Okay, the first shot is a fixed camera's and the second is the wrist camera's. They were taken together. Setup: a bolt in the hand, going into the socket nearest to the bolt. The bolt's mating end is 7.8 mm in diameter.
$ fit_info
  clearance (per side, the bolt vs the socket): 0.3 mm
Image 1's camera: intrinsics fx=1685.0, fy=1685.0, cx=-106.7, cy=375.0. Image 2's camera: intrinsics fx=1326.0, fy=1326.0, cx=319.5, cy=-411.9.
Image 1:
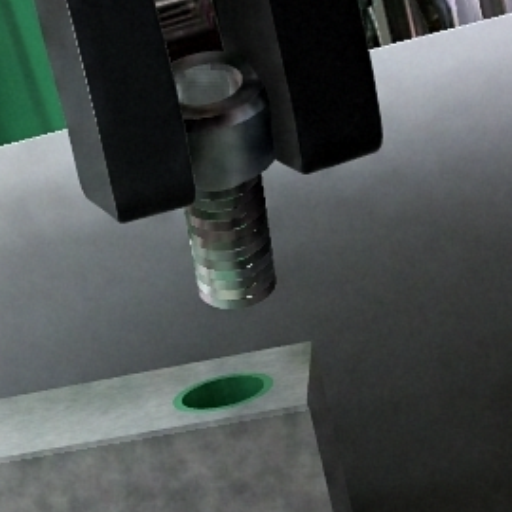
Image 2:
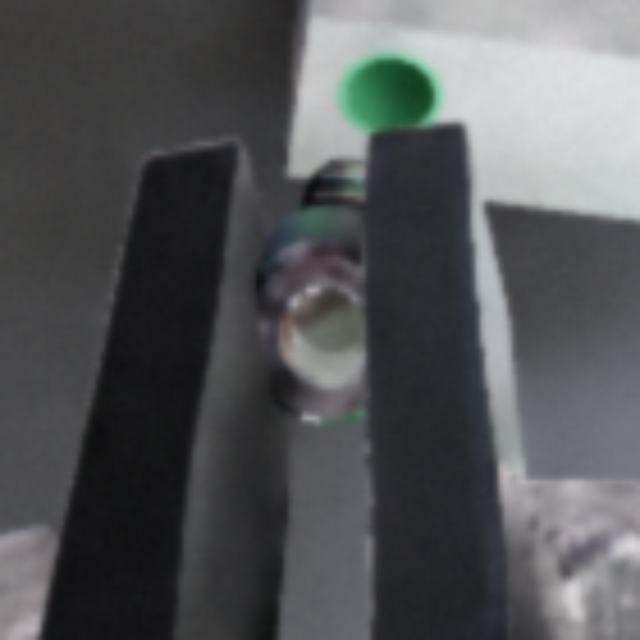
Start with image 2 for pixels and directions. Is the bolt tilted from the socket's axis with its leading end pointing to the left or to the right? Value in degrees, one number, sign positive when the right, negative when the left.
3

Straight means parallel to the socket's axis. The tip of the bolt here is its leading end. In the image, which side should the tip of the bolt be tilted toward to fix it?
Left

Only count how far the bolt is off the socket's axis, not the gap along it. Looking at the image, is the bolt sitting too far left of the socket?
Yes

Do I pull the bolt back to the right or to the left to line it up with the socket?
right

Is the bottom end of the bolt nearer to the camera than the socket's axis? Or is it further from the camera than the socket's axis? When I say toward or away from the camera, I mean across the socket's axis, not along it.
further

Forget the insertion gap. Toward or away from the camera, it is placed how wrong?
Too far away from the camera

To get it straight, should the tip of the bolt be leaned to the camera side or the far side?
Lean it 23° to the camera side.
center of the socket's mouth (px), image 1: (222, 392)
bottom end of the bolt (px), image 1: (237, 283)
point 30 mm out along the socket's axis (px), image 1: (153, 108)
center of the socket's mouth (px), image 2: (390, 95)
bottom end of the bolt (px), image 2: (348, 203)
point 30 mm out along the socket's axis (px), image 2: (397, 377)
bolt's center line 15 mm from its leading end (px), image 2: (335, 279)
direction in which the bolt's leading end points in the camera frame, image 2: [0.09, 0.07, 0.99]
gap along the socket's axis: 9.8 mm
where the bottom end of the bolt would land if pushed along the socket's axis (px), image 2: (349, 124)
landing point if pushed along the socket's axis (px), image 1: (258, 372)

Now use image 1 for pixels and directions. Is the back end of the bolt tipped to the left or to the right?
right

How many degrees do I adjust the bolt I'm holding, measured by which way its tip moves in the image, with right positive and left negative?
3°
